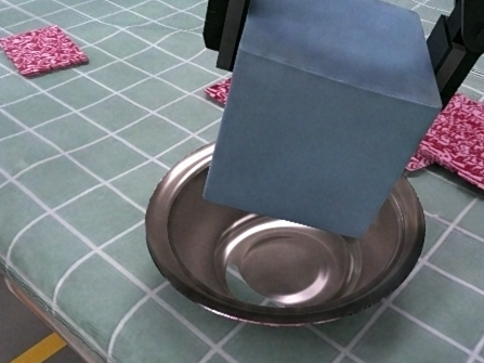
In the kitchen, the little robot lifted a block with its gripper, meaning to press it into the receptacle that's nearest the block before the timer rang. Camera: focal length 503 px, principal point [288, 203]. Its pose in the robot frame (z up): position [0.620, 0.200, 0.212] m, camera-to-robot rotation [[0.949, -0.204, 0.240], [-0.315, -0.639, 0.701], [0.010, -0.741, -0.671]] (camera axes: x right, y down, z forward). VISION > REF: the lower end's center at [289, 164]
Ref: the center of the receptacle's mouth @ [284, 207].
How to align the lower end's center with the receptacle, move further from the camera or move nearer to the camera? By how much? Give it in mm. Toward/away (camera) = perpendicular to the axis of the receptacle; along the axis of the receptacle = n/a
0.6 mm nearer
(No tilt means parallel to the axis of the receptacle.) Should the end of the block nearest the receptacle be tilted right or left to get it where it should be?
right
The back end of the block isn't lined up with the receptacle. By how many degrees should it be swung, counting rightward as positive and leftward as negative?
-15.5°
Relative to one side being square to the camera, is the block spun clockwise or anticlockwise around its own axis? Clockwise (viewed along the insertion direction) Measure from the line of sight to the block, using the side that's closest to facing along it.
anticlockwise
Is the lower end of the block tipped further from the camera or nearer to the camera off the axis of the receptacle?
further
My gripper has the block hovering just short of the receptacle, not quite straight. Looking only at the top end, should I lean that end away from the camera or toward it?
Away from the camera.
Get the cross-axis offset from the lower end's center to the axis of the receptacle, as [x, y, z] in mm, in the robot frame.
[-1.9, 0.0, 0.0]
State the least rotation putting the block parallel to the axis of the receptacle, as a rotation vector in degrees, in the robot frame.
[-9, -13, 0]
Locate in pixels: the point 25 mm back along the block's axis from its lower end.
[305, 121]
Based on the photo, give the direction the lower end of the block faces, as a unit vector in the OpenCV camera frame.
[-0.28, 0.66, 0.69]
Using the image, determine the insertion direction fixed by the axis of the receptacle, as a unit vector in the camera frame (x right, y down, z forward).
[-0.01, 0.74, 0.67]
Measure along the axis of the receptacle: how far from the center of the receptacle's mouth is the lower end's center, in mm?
26.1 mm
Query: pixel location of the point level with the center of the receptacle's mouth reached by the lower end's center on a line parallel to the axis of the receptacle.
[288, 206]
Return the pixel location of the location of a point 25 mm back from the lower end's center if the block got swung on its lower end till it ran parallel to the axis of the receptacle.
[290, 116]
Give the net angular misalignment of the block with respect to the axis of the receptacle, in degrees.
16.0
